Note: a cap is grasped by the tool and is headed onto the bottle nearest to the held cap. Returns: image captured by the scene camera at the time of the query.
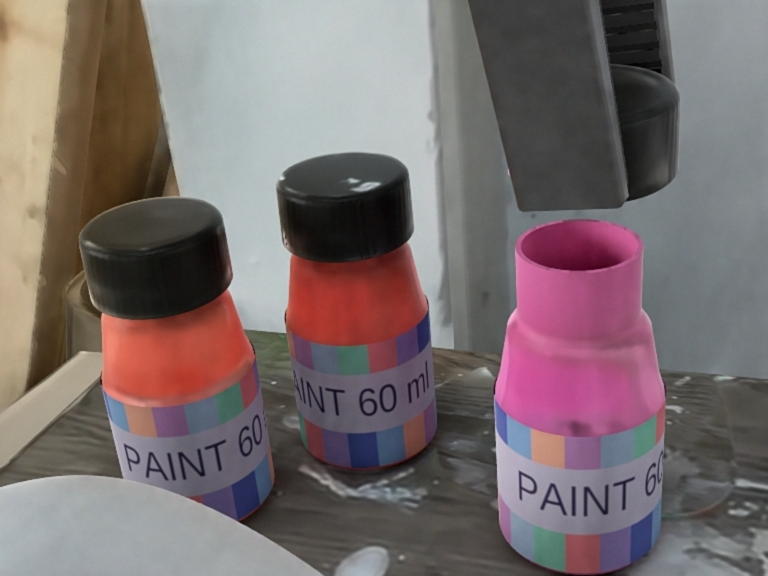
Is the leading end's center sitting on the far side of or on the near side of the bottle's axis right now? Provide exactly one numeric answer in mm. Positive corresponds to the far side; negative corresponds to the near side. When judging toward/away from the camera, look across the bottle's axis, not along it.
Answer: -1
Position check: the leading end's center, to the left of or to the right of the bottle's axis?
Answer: right
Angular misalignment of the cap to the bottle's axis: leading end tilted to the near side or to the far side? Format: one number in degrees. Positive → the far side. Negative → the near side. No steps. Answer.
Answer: +3
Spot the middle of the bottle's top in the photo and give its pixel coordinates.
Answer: (578, 244)
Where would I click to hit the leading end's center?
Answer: (592, 168)
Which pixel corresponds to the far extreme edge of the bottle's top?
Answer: (579, 218)
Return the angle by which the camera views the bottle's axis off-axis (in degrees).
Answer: 65°
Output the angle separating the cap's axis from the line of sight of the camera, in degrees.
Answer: 65°
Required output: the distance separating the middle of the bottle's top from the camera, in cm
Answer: 24.4 cm
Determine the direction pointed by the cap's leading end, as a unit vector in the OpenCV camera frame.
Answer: [0.10, 0.86, 0.50]
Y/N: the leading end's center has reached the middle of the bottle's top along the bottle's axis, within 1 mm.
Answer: no
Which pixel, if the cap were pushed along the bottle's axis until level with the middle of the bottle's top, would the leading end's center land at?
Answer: (591, 247)
